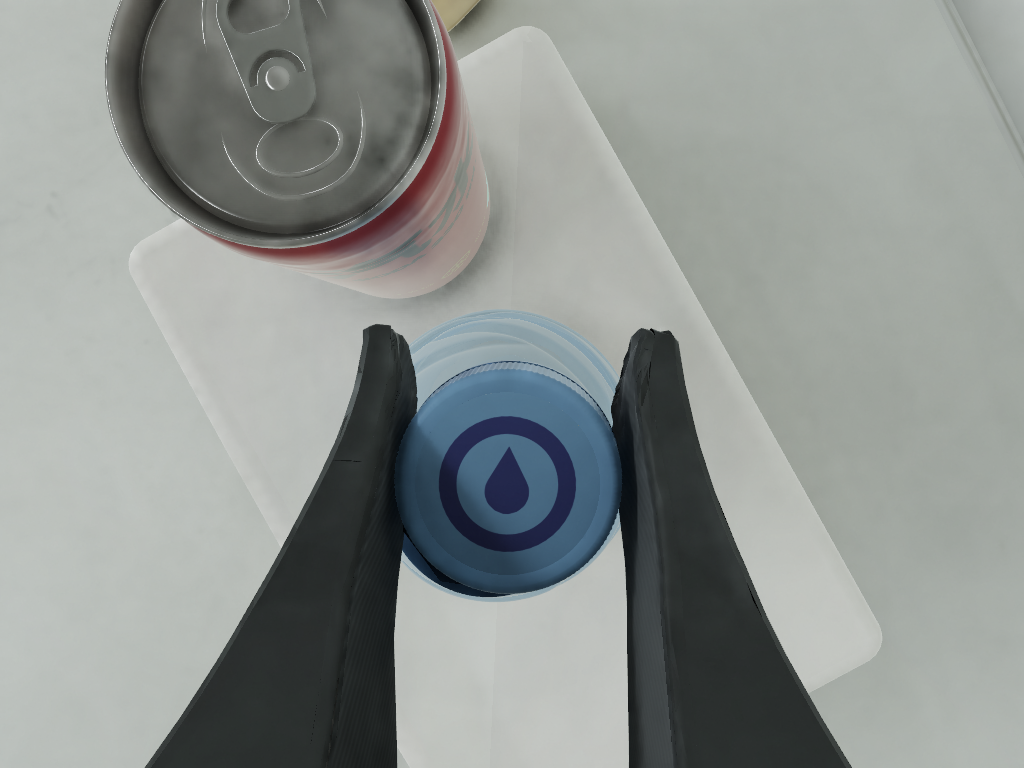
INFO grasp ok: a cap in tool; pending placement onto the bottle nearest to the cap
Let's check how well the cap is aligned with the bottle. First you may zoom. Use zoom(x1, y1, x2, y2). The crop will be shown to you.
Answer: zoom(300, 280, 690, 670)
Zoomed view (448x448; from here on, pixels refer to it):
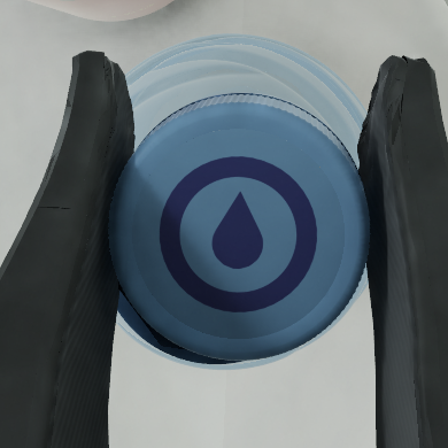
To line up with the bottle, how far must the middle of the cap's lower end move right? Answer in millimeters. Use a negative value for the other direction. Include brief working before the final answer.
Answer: Leading end at (242, 214), bottle at (210, 262)
Gap along the axis ≈ 3.3 mm
Pushed straight on, it lands at (242, 211)
Its miss has a component of 32.0 px right
Scale that way ≈ 7.68 px/mm
Offset = 32.0 / 7.68 = 4.2 mm
So: -4.2
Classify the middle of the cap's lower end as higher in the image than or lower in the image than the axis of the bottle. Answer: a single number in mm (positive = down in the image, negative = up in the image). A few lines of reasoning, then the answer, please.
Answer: Leading end at (242, 214), bottle at (210, 262)
Gap along the axis ≈ 3.3 mm
Pushed straight on, it lands at (242, 211)
Its miss has a component of 51.1 px up in the image
Scale that way ≈ 7.64 px/mm
Offset = 51.1 / 7.64 = 6.7 mm
So: -6.7
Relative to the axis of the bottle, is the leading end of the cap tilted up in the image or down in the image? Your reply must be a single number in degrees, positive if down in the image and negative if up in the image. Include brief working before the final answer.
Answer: Leading end at (242, 214)
10 mm back along its center line: (239, 229)
If it were straight, that would be at (240, 225)
The difference has a component of 3.9 px down in the image
At about 8.44 px/mm, that's 3.9 / 8.44 = 0.5 mm
Its rear end leans asin(0.5 / 10) = 3° that way, so its leading end points up in the image
So: -3
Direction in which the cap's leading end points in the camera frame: [0.04, -0.09, 1.00]
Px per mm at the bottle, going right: 7.7
